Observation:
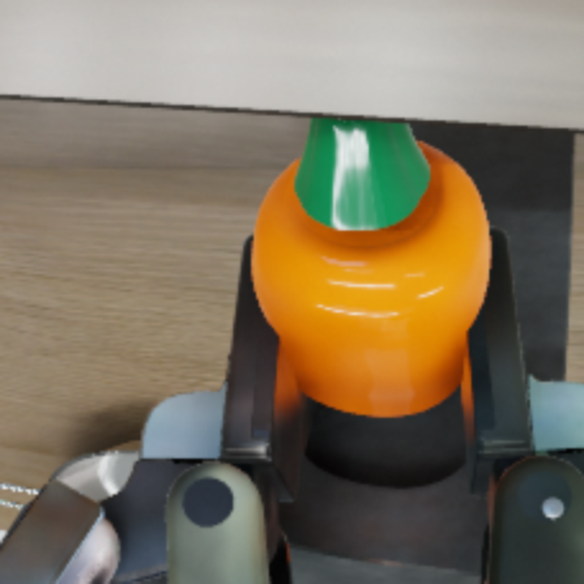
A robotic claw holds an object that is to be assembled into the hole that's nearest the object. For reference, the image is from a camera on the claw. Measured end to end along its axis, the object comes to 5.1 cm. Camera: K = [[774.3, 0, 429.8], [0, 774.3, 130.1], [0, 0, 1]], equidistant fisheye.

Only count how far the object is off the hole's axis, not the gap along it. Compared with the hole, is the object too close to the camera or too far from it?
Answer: Too close
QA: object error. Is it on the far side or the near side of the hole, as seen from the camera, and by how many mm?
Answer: Near side, 3 mm
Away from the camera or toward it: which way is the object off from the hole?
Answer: toward
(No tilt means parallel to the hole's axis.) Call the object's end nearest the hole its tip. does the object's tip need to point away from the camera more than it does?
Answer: no
